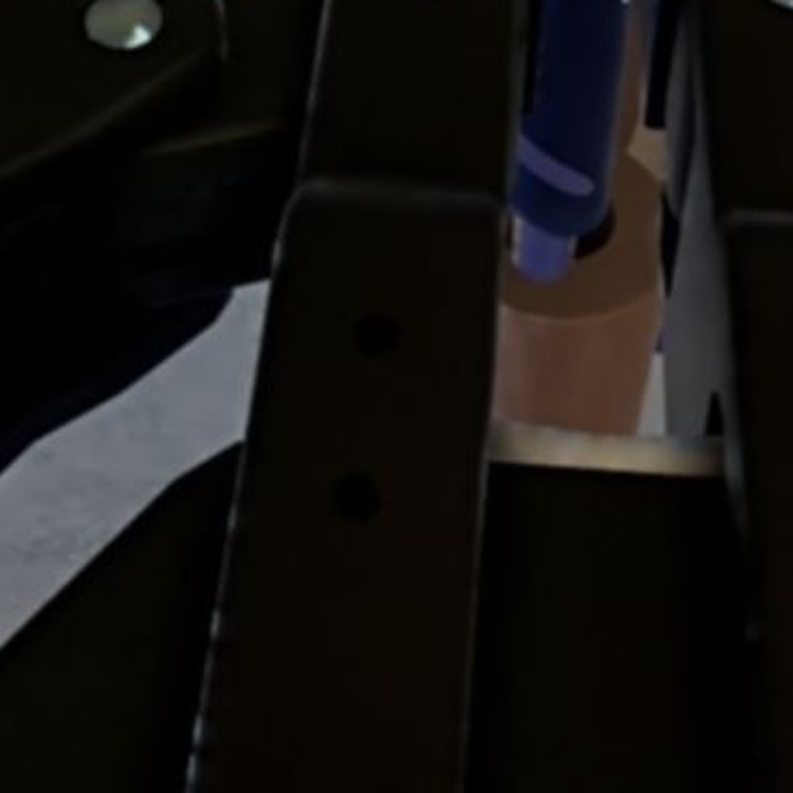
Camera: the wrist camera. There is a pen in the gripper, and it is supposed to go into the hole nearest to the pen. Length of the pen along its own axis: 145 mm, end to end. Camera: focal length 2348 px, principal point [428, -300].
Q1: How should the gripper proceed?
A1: Swing the pen's tail end 4.6° further from the camera, pivoting on its leading end. Move the pen 0.7 mm to the right and 12.6 mm further from the camera. Then slide it straight in.

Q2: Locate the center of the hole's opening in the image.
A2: [555, 219]

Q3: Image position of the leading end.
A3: [542, 261]

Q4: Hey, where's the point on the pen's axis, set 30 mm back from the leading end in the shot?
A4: [562, 70]

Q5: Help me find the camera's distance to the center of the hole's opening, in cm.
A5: 25.6 cm

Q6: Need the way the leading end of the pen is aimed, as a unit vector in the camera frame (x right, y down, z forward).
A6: [-0.03, 0.74, 0.67]

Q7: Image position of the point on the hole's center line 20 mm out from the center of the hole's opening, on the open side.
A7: [575, 89]

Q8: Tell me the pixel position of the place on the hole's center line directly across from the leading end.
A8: [563, 167]

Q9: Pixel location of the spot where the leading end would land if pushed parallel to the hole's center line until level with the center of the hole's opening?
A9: [534, 313]

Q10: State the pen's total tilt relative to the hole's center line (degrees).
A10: 4.9°
